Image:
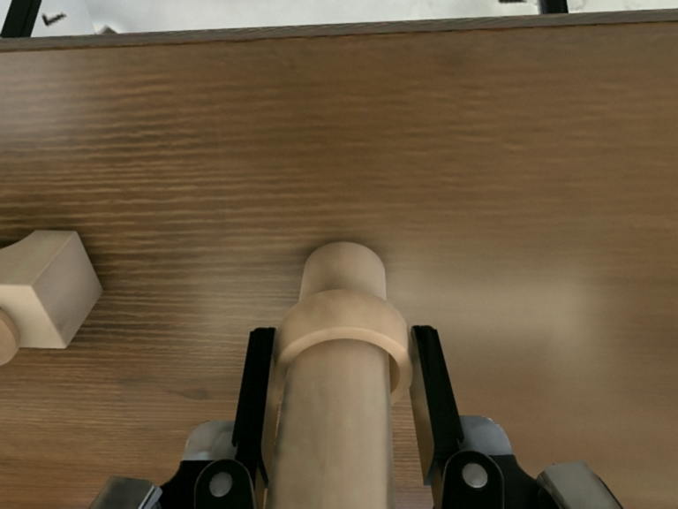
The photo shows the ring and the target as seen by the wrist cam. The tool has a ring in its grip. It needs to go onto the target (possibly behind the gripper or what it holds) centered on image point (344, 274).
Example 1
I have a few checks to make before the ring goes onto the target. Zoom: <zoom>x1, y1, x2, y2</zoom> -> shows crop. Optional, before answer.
<zoom>240, 230, 440, 430</zoom>
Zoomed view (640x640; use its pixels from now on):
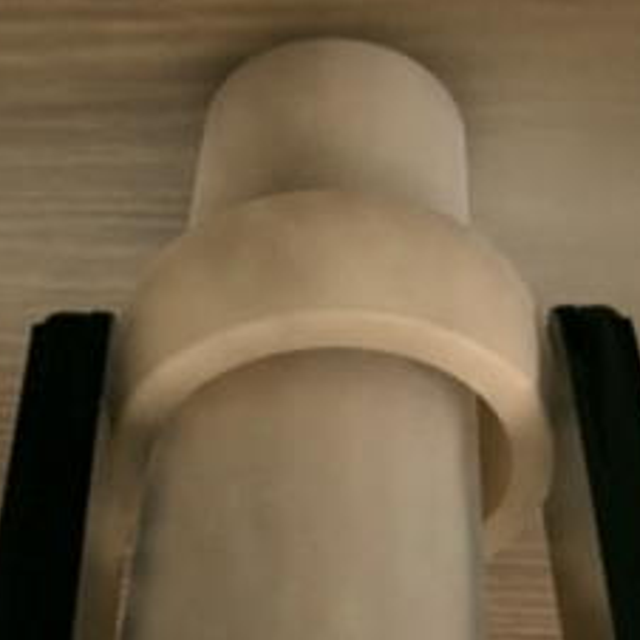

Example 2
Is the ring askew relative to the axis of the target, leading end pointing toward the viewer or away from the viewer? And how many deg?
Away, 2 degrees

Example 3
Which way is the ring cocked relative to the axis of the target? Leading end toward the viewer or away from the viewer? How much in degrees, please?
Away, 2 degrees

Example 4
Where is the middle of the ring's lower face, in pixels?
x=328, y=341

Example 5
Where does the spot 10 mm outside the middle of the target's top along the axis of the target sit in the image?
x=331, y=202

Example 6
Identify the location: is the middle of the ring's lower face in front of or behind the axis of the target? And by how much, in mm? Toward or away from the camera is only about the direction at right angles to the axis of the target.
Behind, 0.3 mm

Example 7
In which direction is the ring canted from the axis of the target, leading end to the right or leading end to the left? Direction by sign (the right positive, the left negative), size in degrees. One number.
-4

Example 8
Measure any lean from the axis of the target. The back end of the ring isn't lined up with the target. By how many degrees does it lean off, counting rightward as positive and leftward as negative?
+4°

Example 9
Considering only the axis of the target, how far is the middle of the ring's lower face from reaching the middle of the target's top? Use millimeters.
29.5 mm

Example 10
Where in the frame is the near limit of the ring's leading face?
x=337, y=183

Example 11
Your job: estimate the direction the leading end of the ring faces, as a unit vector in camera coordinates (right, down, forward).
[-0.02, -0.60, 0.80]

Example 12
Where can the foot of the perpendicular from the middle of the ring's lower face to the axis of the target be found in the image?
x=322, y=339

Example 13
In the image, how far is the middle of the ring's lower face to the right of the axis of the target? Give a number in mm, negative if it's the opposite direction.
0.5

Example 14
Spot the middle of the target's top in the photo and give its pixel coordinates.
x=334, y=141

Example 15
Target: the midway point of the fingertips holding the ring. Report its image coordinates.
x=328, y=356

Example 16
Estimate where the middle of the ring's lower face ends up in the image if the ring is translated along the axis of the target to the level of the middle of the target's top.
x=339, y=143
